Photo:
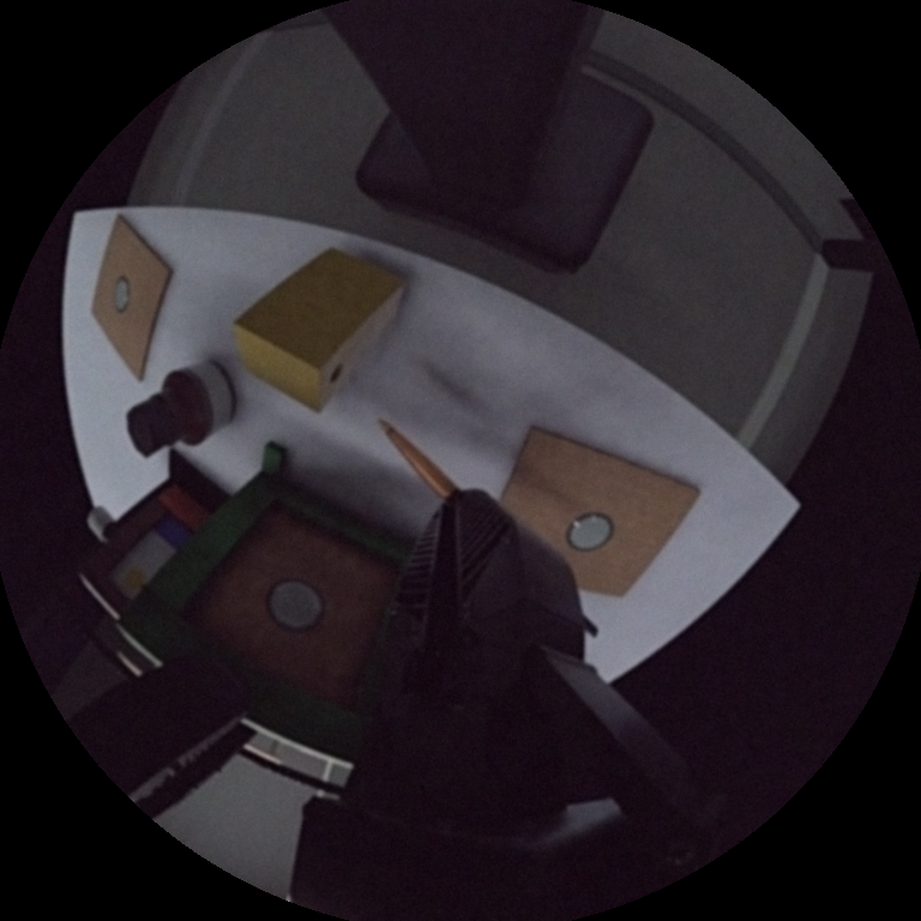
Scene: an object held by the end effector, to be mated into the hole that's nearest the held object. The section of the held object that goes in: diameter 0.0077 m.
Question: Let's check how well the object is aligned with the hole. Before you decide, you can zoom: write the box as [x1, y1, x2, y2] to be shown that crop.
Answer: [310, 320, 460, 470]
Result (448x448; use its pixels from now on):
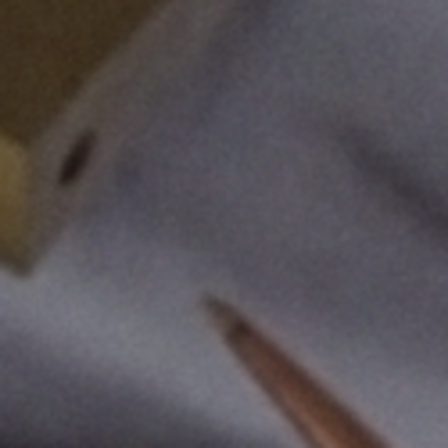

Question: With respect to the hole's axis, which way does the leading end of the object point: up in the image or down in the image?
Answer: up

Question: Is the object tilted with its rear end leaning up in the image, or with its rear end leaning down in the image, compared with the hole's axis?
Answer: down

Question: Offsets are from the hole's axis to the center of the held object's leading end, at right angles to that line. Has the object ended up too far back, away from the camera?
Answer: Yes

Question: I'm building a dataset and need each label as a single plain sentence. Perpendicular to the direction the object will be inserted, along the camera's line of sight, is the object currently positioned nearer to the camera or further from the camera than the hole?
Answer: It is positioned further from the camera.

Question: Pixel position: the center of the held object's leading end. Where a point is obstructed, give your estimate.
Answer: (202, 295)

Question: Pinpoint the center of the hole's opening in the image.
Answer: (77, 158)

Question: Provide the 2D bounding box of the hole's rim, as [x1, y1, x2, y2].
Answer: [58, 128, 96, 188]

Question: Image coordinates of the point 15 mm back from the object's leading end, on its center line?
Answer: (280, 376)

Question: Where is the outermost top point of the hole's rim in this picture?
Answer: (94, 129)

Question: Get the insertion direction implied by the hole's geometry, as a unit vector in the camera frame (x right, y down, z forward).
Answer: [-0.86, -0.49, -0.15]

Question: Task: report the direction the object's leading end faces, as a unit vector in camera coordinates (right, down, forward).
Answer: [-0.69, -0.71, -0.13]

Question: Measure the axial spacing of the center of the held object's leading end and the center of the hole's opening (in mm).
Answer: 22.5

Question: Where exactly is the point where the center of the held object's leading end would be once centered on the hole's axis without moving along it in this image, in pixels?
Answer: (225, 241)

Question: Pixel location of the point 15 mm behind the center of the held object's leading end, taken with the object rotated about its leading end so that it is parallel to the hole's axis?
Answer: (299, 350)

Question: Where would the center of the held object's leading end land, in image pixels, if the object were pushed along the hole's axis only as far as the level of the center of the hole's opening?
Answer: (62, 216)
